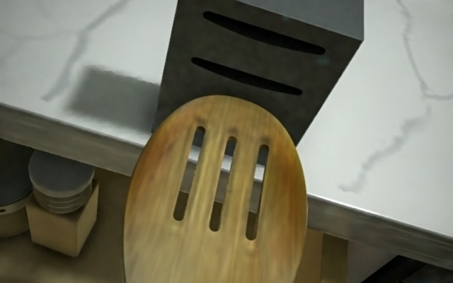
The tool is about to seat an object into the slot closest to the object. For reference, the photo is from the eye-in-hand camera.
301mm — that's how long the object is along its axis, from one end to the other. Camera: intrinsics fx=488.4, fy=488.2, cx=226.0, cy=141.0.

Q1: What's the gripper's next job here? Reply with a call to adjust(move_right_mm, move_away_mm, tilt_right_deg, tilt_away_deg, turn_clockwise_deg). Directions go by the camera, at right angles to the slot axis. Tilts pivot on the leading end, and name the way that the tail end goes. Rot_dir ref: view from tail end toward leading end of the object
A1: adjust(0.1, -3.5, 0, -1, 0)

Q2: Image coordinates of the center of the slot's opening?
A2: [246, 78]

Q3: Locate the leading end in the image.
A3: [241, 99]

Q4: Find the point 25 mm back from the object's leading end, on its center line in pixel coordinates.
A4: [231, 149]

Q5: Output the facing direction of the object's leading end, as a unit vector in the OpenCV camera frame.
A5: [0.17, -0.78, 0.60]

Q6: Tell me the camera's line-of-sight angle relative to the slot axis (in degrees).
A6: 44.7

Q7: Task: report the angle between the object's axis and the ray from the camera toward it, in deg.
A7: 47.8

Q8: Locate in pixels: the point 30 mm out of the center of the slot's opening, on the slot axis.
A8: [234, 135]

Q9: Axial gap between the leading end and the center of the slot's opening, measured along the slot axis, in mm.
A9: 8.6 mm

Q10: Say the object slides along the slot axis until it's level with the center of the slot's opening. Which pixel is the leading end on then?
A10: [244, 84]

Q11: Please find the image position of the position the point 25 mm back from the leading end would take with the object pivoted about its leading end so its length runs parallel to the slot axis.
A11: [231, 149]
